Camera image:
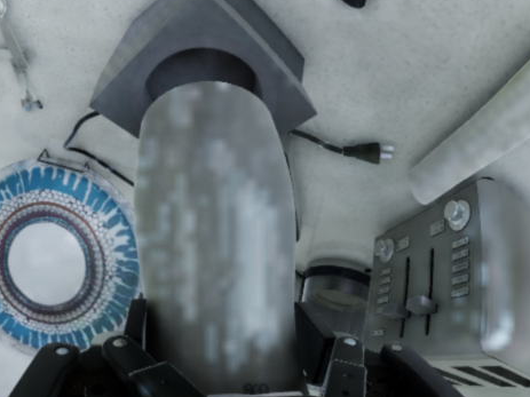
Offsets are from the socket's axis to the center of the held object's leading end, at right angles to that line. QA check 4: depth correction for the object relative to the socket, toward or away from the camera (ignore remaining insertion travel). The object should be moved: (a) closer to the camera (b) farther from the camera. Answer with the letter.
b
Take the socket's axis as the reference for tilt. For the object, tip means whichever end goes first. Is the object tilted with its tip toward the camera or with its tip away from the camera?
It's tilted 11.0° with its tip toward the camera.
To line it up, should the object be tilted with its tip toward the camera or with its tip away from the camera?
Tilt it 11.0° with its tip away from the camera.
